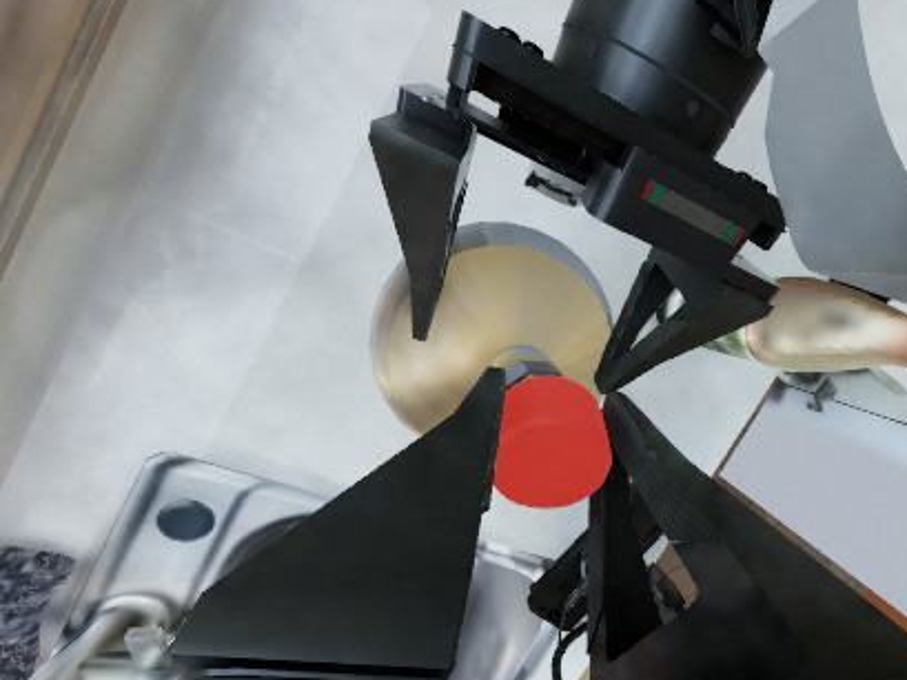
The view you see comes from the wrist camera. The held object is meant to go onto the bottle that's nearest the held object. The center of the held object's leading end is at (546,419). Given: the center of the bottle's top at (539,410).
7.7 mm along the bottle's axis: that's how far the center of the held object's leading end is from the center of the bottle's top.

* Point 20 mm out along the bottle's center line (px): (554,435)
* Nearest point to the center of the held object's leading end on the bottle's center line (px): (544,419)
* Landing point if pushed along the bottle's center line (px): (541,410)
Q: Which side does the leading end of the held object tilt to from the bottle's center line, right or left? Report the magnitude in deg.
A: Right, 11°
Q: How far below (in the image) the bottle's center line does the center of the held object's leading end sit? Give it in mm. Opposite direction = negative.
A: +0.2
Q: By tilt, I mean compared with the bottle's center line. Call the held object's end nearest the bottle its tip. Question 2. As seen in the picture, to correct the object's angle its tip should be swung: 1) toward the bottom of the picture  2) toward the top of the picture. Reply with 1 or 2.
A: 1
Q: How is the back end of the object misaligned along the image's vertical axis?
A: Tilted down
